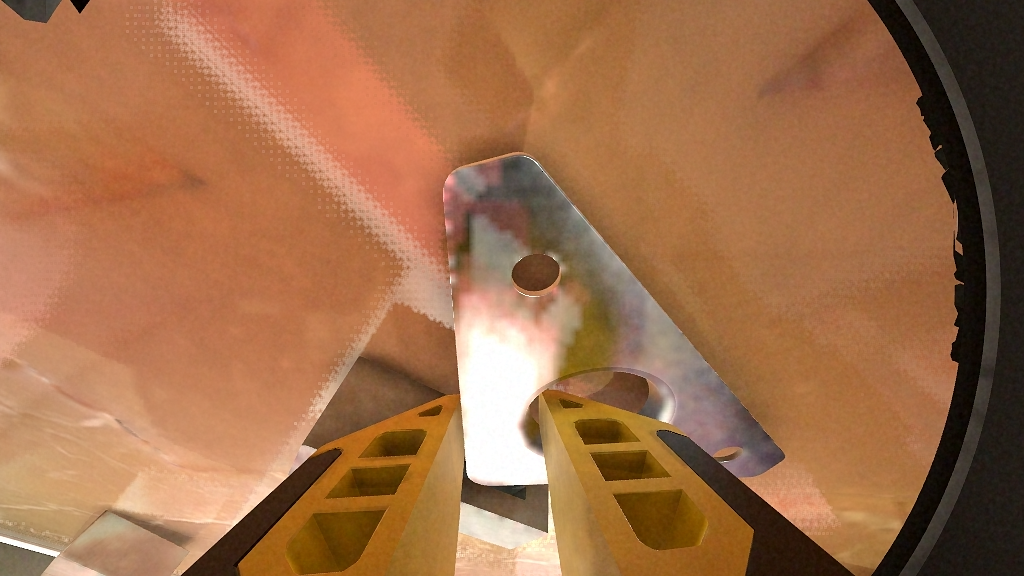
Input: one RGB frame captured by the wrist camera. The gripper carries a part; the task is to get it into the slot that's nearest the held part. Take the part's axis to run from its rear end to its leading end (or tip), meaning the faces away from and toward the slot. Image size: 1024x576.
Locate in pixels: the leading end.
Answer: [475, 480]

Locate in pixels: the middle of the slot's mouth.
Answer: [483, 477]

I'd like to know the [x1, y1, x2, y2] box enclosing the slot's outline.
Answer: [435, 452, 526, 500]

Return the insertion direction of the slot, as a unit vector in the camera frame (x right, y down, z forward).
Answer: [-0.53, 0.65, 0.54]

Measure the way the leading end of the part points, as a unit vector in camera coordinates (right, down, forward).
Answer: [-0.73, 0.58, 0.36]

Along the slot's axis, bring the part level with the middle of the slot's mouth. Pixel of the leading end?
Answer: [471, 483]

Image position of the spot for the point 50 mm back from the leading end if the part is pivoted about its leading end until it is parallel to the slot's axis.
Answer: [570, 414]

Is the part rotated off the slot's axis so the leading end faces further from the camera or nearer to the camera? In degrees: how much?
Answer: nearer, 15 deg

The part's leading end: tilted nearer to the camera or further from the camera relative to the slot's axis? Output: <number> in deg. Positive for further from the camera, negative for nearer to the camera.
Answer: -15

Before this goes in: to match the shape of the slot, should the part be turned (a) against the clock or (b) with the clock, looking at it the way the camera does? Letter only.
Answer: b

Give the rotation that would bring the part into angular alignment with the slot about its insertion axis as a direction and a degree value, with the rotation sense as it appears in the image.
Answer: clockwise 6 deg

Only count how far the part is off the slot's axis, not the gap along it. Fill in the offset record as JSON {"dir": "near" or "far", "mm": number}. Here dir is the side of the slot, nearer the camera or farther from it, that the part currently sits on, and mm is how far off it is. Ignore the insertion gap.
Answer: {"dir": "near", "mm": 5.3}

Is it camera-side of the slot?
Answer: Yes.

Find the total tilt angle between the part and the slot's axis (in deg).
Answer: 16 deg

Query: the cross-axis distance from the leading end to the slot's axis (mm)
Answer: 5.4 mm
